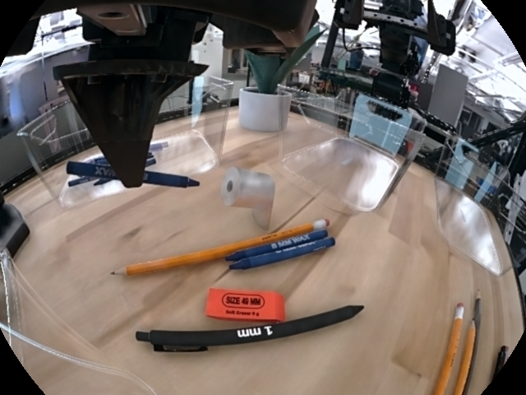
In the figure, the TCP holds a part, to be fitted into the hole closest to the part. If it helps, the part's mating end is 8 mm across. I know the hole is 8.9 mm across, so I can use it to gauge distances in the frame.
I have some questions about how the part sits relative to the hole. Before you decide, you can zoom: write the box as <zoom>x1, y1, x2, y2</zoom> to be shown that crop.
<zoom>140, 140, 240, 240</zoom>
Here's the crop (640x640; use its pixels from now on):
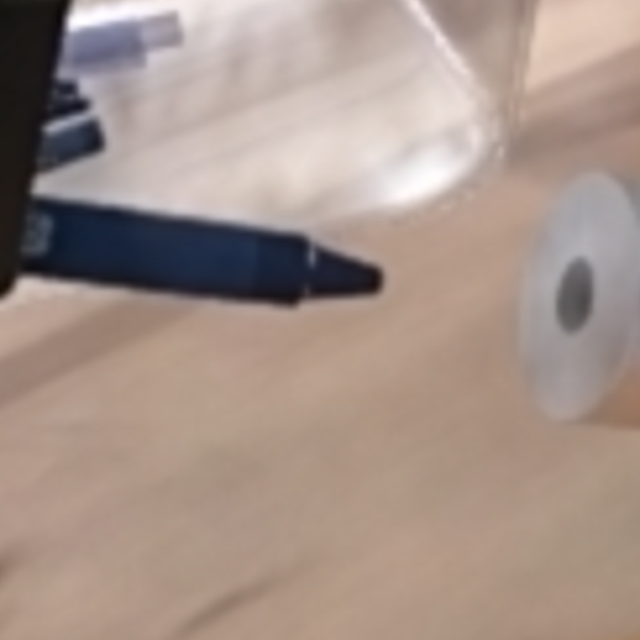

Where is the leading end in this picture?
[381, 281]

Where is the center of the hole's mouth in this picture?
[574, 295]

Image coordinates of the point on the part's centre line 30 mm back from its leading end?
[103, 245]

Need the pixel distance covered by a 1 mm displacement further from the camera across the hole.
4.1

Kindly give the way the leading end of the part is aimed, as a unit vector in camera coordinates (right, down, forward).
[0.78, 0.09, 0.62]

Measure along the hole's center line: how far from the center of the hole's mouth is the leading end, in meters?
0.023 m

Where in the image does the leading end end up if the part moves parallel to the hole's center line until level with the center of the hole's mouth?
[567, 308]

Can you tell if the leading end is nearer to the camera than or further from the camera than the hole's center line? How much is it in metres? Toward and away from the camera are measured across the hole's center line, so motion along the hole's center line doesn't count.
further, 0.001 m

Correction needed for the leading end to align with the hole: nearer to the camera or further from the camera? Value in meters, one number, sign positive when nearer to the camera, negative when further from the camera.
+0.001
